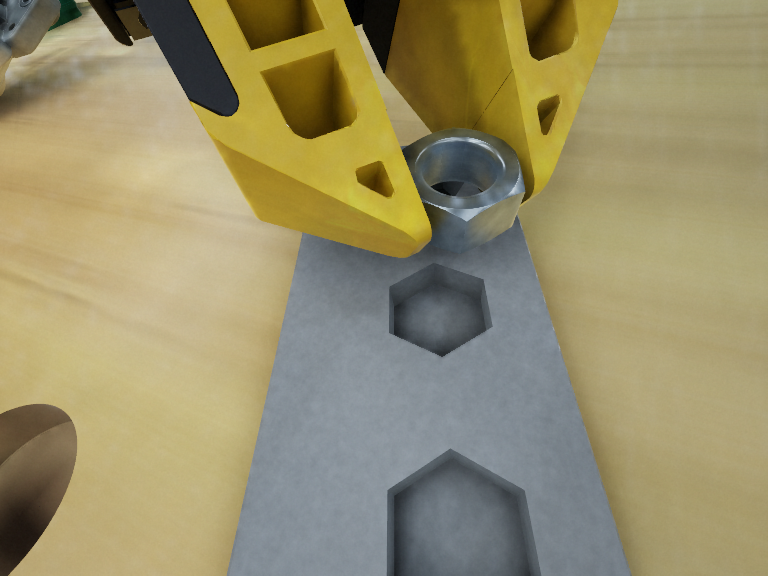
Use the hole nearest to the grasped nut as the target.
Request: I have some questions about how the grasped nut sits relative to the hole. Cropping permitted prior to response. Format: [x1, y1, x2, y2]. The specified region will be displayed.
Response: [260, 90, 570, 400]
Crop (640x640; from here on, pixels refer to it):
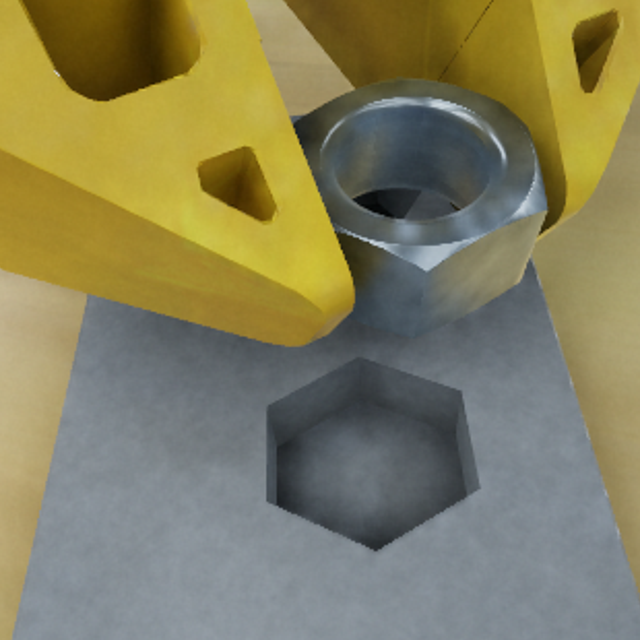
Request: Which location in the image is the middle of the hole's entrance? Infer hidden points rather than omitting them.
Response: [366, 444]
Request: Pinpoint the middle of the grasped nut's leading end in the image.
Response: [399, 244]
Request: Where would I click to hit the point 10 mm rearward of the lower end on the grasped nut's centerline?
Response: [410, 169]
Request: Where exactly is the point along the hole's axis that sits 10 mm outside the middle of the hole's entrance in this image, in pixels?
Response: [364, 393]
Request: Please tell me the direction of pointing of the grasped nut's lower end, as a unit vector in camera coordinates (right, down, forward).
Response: [0.07, 0.50, 0.86]
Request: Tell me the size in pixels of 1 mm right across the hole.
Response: 8.6
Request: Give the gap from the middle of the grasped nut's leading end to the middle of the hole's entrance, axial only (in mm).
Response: 19.8
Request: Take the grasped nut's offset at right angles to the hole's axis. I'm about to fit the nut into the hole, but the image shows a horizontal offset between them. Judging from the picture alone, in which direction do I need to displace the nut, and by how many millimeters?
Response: Left, 3.9 mm.
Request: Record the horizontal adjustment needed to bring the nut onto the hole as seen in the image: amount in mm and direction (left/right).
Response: 3.9 mm left
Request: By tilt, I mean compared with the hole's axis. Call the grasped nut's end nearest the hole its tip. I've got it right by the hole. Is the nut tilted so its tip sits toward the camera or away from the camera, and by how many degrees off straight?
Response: Tip away from the camera, 6°
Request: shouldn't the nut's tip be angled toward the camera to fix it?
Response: yes
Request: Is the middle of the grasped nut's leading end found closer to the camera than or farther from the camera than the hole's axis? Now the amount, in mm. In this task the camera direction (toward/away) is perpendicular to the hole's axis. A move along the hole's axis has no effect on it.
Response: 11.9 mm farther
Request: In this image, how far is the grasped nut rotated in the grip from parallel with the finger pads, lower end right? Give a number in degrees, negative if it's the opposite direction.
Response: 1
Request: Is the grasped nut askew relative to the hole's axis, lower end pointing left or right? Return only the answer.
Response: Left
